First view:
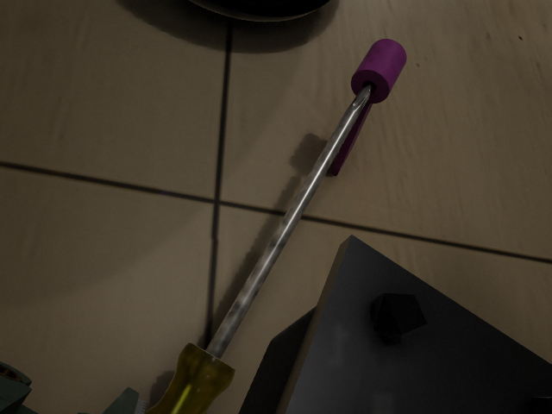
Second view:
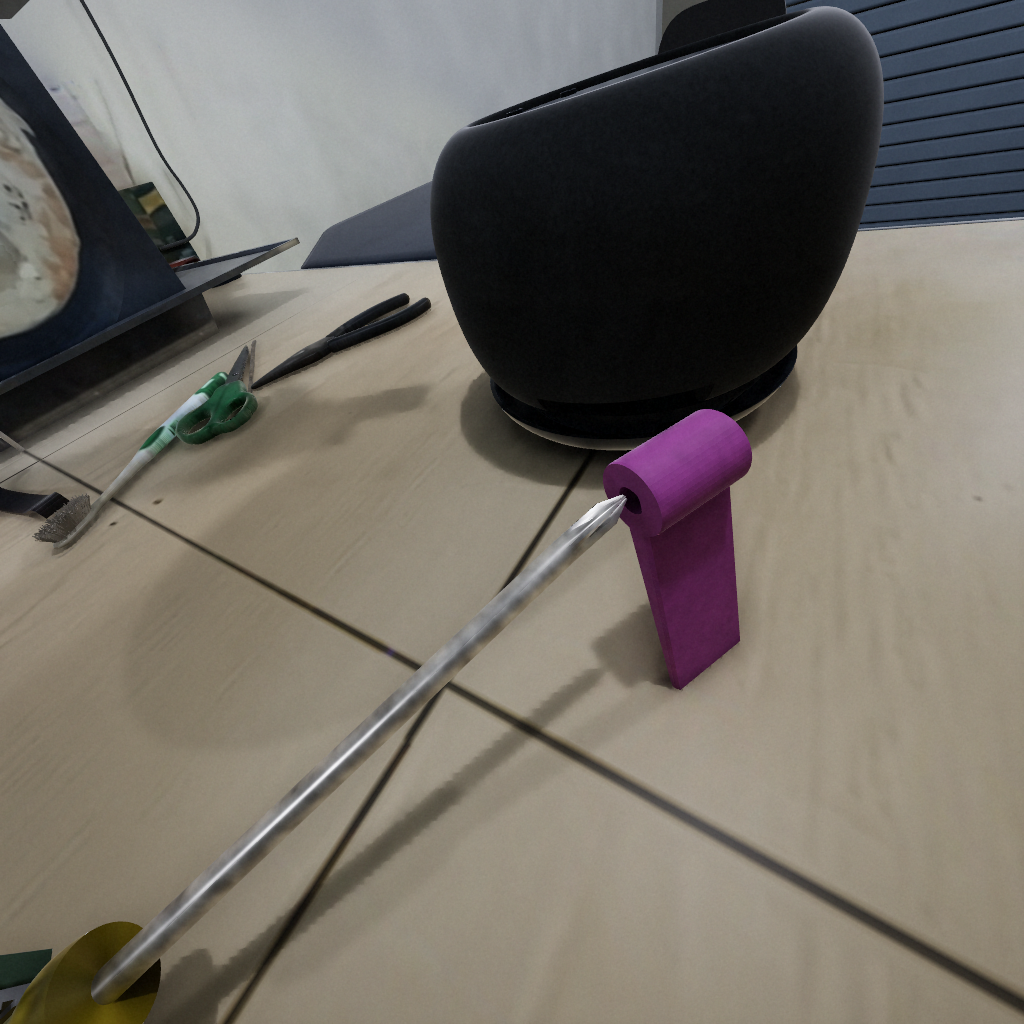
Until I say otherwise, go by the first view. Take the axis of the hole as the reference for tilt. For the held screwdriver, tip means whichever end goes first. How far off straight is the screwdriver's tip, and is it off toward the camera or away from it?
14°, toward the camera
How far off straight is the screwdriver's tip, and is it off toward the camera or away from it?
14°, toward the camera
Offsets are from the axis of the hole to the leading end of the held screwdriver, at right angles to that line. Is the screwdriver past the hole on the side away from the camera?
No
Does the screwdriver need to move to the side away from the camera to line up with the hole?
Yes
